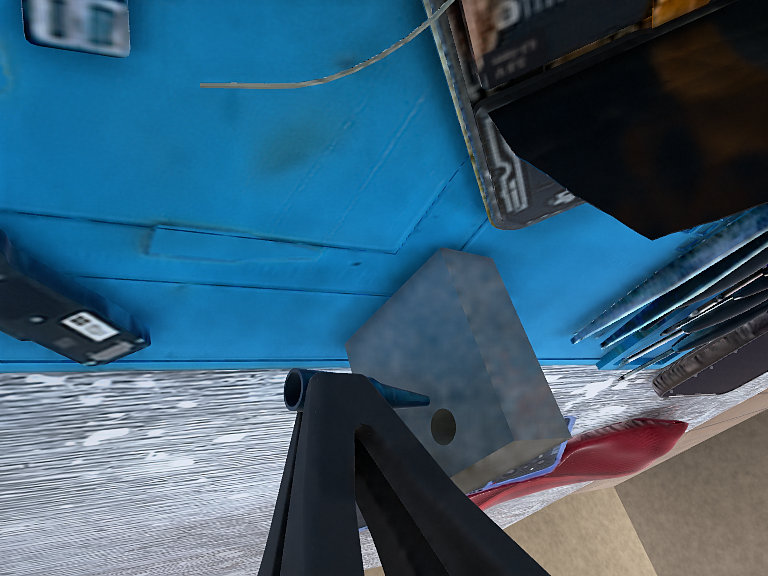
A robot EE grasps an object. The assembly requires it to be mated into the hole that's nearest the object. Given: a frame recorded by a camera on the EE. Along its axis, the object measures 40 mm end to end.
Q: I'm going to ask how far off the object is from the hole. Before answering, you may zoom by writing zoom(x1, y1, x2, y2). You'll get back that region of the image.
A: zoom(330, 310, 460, 440)
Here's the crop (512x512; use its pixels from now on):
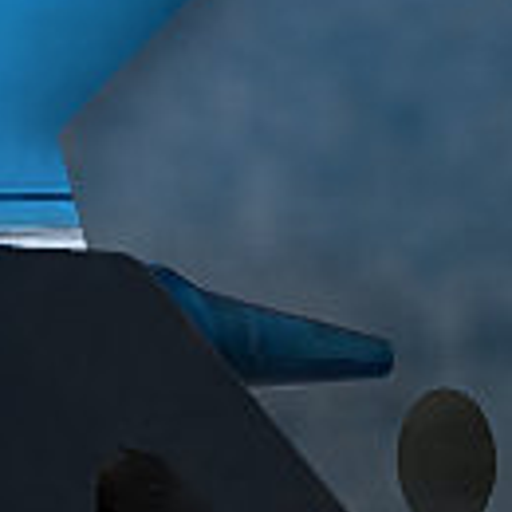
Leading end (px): (385, 359)
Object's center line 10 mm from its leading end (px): (267, 348)
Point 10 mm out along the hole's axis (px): (328, 464)
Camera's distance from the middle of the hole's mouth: 15.6 cm
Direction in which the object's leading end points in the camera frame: [0.81, 0.18, 0.55]
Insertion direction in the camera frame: [0.80, 0.12, 0.59]
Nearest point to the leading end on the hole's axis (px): (430, 461)
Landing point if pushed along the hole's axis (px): (400, 359)
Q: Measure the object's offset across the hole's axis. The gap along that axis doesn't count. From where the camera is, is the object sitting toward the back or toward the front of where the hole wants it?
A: back
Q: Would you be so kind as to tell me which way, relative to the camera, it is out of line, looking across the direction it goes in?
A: Away from the camera
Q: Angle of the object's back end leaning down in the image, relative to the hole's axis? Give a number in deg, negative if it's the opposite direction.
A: -4.0
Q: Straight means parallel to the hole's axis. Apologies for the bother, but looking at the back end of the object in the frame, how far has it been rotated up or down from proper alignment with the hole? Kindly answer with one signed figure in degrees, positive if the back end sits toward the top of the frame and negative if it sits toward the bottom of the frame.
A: +4.0°
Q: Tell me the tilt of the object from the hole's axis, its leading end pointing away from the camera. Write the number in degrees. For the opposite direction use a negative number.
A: -1.6
